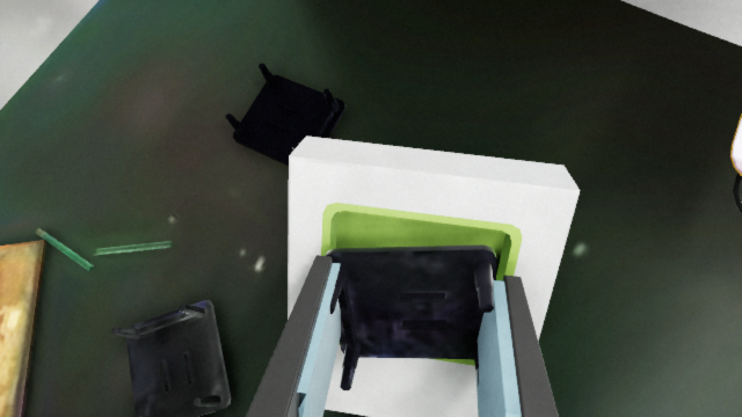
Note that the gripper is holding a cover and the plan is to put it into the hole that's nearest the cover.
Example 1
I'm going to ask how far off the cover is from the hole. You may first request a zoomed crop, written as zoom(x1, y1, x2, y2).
zoom(250, 47, 620, 417)
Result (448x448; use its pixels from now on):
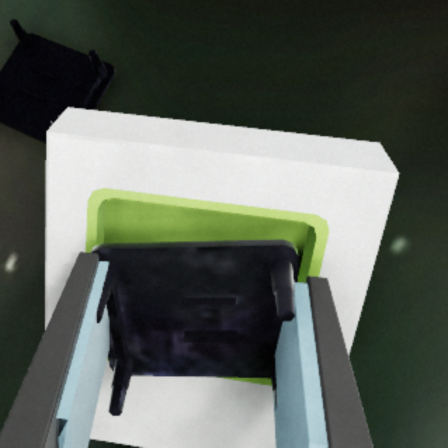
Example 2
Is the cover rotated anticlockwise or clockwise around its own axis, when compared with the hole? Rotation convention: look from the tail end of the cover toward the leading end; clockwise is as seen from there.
Anticlockwise
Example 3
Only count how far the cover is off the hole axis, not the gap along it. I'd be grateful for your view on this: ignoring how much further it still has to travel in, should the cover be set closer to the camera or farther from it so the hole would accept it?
closer
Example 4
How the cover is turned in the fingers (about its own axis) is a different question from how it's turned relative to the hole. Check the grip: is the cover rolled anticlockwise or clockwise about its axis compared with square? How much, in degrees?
Anticlockwise, 9 deg
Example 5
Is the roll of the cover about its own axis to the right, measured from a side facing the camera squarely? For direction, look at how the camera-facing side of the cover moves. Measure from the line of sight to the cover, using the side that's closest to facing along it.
No
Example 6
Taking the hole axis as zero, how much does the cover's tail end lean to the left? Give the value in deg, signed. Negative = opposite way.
-1
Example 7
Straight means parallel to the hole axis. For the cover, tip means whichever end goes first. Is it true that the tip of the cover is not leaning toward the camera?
No
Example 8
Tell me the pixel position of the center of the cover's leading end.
(196, 309)
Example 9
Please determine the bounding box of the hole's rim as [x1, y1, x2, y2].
[90, 195, 320, 380]
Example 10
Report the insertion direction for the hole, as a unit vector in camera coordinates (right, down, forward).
[0.13, -0.41, 0.90]
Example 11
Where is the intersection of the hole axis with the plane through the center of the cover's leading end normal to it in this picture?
(194, 305)
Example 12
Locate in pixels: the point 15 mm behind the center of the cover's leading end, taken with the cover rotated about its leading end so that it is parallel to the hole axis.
(192, 351)
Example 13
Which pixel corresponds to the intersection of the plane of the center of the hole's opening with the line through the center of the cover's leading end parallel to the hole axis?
(198, 296)
